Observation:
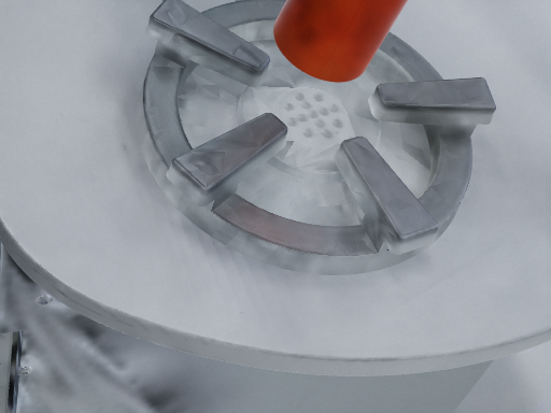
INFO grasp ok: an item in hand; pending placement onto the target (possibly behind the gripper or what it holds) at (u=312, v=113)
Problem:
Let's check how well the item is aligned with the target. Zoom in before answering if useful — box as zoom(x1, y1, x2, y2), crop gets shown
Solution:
zoom(180, 0, 390, 210)
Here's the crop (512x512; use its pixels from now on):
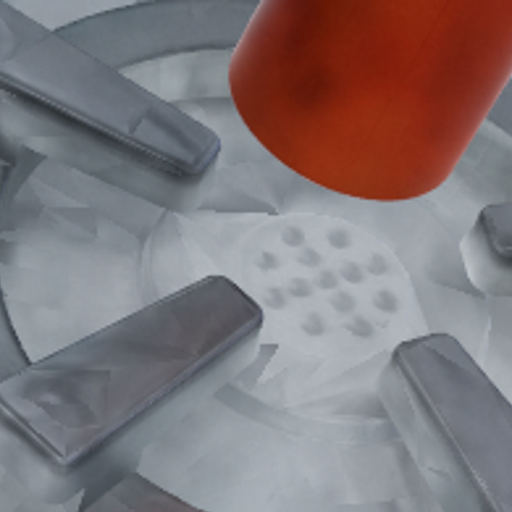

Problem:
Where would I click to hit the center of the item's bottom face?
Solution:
(340, 115)

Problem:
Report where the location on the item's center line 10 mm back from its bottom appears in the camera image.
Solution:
(368, 64)

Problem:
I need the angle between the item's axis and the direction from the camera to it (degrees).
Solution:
54

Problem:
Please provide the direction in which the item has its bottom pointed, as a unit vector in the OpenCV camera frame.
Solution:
[-0.36, 0.61, 0.70]

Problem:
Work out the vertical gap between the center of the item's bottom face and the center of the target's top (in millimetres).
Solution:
39

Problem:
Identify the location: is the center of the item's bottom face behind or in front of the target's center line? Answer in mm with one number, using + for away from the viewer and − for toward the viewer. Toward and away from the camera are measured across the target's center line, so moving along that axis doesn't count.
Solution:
-8

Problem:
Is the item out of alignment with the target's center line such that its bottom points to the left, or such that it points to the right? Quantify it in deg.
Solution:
7 deg left

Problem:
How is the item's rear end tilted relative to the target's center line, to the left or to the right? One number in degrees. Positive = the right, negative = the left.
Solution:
7

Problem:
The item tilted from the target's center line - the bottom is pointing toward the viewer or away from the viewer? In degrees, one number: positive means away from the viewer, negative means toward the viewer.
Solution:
-5
